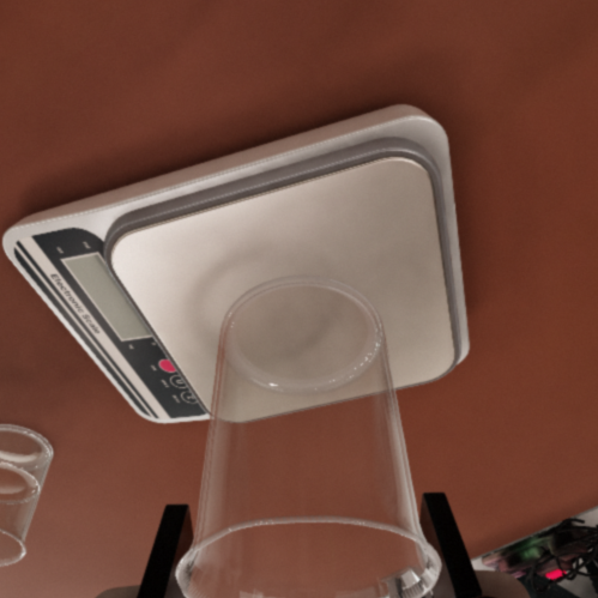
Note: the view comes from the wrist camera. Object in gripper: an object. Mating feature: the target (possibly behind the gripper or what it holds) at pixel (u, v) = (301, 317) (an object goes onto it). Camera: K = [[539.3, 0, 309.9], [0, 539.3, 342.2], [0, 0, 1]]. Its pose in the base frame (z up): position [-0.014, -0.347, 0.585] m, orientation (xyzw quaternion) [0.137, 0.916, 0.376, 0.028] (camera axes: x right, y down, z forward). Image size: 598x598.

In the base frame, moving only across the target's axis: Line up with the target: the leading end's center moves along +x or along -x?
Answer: +x

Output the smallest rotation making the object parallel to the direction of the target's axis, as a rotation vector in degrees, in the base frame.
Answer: [0, -1, 0]

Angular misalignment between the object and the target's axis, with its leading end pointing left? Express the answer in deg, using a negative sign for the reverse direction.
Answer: -1

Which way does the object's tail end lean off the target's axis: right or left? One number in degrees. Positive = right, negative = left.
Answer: -1

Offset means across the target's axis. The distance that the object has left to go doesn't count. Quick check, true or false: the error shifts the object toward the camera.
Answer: True

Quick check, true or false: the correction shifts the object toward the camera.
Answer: False

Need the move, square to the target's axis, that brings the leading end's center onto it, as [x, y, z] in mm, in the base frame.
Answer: [4.0, 15.9, 0.0]

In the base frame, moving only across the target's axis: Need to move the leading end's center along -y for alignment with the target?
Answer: no

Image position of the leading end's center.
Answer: (302, 336)

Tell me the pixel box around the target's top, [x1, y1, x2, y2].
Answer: [92, 144, 459, 428]

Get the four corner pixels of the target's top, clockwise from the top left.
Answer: (92, 241), (429, 144), (459, 375), (218, 428)

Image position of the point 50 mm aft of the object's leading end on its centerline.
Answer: (305, 438)

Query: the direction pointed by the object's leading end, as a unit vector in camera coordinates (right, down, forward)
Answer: [-0.03, -0.71, 0.71]

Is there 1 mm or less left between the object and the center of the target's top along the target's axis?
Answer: no

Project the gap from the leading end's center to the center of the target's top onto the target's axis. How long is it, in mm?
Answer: 30.1 mm

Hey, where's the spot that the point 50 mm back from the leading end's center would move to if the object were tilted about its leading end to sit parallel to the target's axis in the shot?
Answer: (308, 436)

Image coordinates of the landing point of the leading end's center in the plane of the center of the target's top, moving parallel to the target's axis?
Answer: (299, 290)
